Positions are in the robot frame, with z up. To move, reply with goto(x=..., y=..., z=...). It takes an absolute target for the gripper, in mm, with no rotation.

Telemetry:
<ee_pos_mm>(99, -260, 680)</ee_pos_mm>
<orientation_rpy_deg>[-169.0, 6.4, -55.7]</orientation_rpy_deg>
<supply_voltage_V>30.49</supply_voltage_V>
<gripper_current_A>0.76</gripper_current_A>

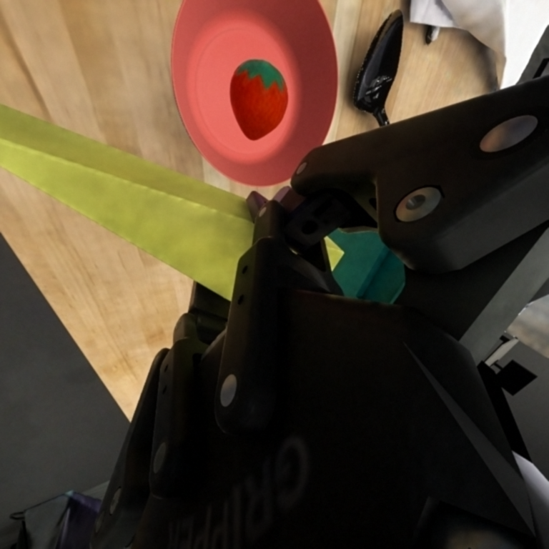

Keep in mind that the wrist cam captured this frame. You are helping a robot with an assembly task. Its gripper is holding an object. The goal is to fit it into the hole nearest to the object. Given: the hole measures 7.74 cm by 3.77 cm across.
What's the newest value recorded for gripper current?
0.76 A

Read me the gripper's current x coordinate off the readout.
99 mm

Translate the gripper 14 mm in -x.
goto(x=85, y=-260, z=680)
